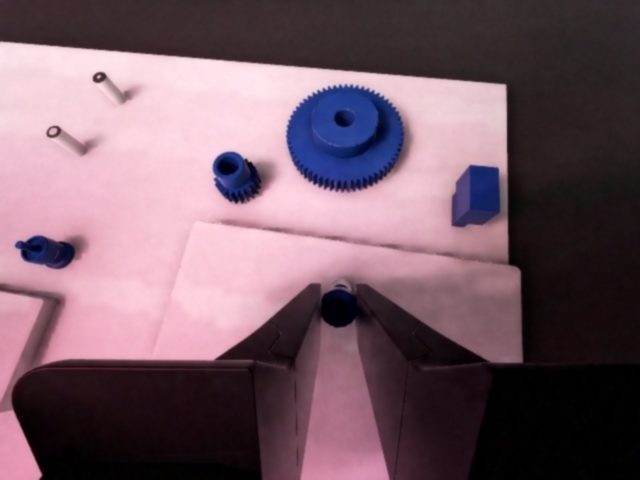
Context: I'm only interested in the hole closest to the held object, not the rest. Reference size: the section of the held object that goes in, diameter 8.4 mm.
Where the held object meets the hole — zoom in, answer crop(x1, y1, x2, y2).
crop(310, 250, 410, 350)
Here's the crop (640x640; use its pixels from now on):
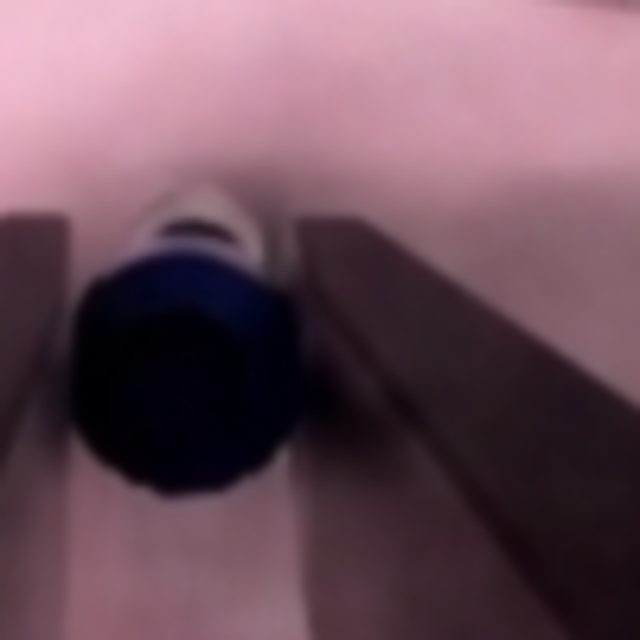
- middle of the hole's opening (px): [195, 254]
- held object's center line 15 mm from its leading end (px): [187, 325]
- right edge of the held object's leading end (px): [251, 288]
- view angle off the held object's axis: 8.3 degrees
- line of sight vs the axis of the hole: 7.6 degrees
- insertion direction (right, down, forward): [0.06, 0.29, 0.95]
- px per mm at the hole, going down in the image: 14.7
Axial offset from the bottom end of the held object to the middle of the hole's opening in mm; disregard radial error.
Unclear when looking along the axis: roughly 0 to 6 mm. A look from the side would settle it.
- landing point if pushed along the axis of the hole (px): [188, 291]
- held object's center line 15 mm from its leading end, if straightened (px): [190, 259]
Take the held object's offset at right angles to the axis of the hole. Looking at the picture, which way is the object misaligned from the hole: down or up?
Down
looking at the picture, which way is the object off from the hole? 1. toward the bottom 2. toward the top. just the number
1
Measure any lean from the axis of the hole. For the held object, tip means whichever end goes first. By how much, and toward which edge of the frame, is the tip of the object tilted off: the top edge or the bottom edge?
14.9° toward the top edge
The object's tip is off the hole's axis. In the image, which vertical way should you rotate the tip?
Down
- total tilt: 14.9 degrees
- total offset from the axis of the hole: 2.6 mm
